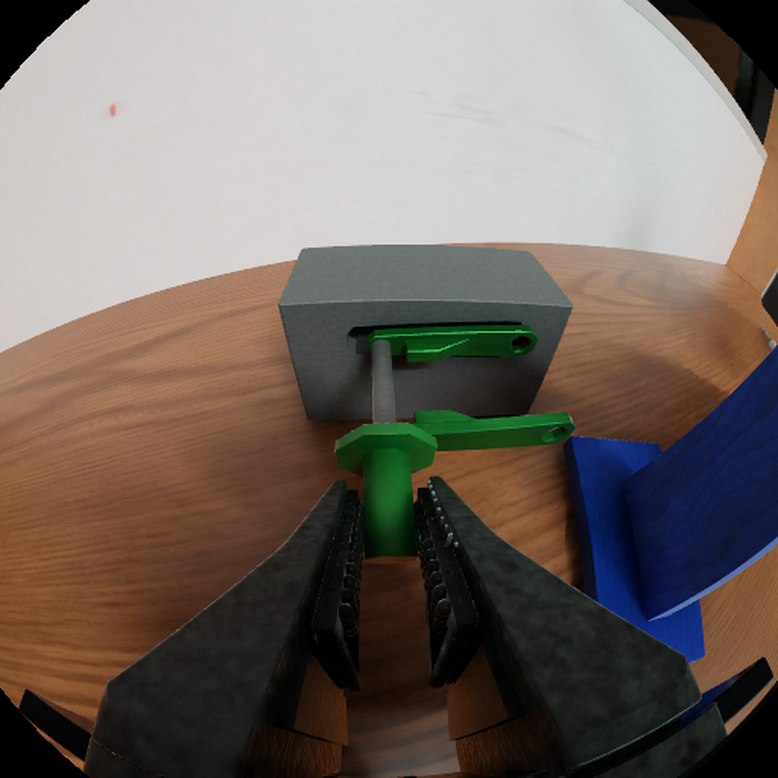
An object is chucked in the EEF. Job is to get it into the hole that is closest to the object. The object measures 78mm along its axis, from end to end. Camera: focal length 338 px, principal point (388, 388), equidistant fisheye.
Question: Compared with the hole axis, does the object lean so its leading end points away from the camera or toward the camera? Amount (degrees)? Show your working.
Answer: If it were straight, the object would be seen about 40° from end-on
It's seen about 45° from end-on
Its rear end leans 45 - 40 = 5° away from the camera, so its leading end points toward the camera
Final answer: Toward, 5 deg
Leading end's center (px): (454, 337)
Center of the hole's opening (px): (439, 339)
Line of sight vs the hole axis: 40 deg
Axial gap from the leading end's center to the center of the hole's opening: 1.3 mm
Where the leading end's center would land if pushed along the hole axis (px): (454, 335)
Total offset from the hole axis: 6.1 mm
